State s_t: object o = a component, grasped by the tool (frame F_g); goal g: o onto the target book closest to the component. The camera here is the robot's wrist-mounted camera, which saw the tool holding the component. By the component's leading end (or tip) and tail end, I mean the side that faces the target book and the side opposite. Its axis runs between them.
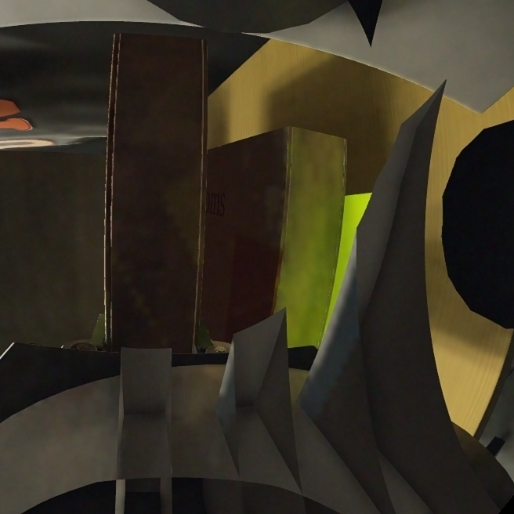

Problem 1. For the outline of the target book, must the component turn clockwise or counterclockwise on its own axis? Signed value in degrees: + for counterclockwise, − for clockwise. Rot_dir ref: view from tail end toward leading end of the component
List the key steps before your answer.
Across its leading end, its midline runs from (163, 433) to (176, 95)
Matched to the target book, that would run from (163, 430) to (177, 93)
So it's rolled about 1° counterclockwise
Answer: -1

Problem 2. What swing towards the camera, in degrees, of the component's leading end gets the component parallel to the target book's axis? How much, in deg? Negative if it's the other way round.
-5

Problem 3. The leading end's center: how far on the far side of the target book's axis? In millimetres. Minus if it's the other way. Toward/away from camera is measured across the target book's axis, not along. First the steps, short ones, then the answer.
Leading end at (170, 289), target book at (209, 306)
Gap along the axis ≈ 32.7 mm
Pushed straight on, it lands at (214, 289)
Its miss has a component of 5.1 px towards the camera
Scale that way ≈ 0.47 px/mm
Offset = 5.1 / 0.47 = 10.9 mm
Answer: -10.9

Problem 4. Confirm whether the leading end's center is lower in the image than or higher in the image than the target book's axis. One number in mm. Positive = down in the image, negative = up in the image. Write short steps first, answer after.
Leading end at (170, 289), target book at (209, 306)
Gap along the axis ≈ 32.7 mm
Pushed straight on, it lands at (214, 289)
Its miss has a component of 17.0 px up in the image
Scale that way ≈ 1.33 px/mm
Offset = 17.0 / 1.33 = 12.8 mm
Answer: -12.8

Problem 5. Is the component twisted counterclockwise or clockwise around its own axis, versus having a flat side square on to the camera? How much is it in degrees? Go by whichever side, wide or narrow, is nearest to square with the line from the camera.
clockwise, 18°
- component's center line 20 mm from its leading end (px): (142, 289)
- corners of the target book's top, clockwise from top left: (190, 154), (288, 124), (223, 493), (172, 375)
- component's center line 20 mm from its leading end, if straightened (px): (142, 289)
